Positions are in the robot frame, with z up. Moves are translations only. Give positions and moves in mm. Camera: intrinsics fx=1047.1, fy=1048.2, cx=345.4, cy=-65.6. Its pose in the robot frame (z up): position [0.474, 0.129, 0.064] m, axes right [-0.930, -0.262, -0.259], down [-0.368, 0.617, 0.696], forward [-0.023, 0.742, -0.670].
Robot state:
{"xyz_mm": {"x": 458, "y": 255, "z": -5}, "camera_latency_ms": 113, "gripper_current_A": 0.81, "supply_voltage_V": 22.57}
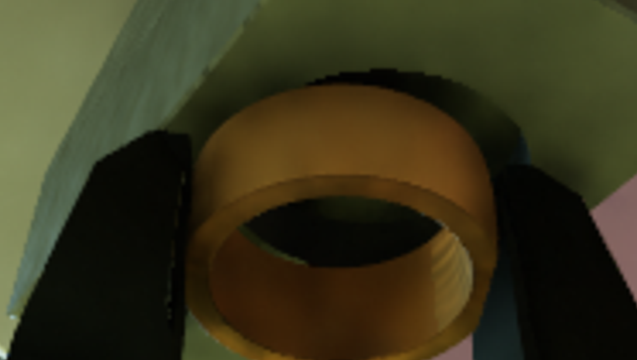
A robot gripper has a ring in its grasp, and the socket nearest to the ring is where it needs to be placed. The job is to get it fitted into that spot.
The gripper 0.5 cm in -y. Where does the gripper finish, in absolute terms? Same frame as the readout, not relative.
{"x": 458, "y": 250, "z": -5}
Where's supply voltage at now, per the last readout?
22.57 V
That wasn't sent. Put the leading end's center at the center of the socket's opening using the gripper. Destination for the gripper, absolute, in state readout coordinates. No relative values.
{"x": 454, "y": 254, "z": -8}
